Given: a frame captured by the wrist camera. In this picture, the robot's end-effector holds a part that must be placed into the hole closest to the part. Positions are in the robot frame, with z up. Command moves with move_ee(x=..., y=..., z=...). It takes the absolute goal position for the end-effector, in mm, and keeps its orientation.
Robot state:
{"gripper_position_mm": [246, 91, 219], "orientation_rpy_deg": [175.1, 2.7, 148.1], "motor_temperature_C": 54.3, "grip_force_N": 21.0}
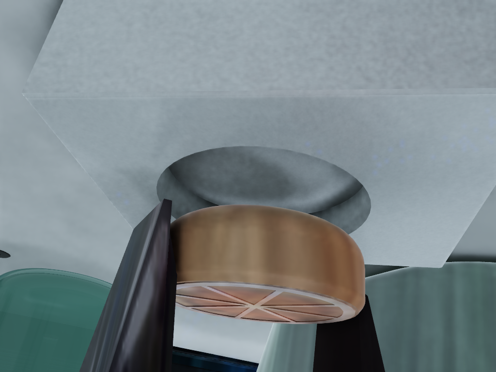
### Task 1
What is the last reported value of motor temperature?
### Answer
54.3 C
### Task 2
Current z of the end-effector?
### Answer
219
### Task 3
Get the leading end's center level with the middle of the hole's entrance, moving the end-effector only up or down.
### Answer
move_ee(x=246, y=91, z=212)
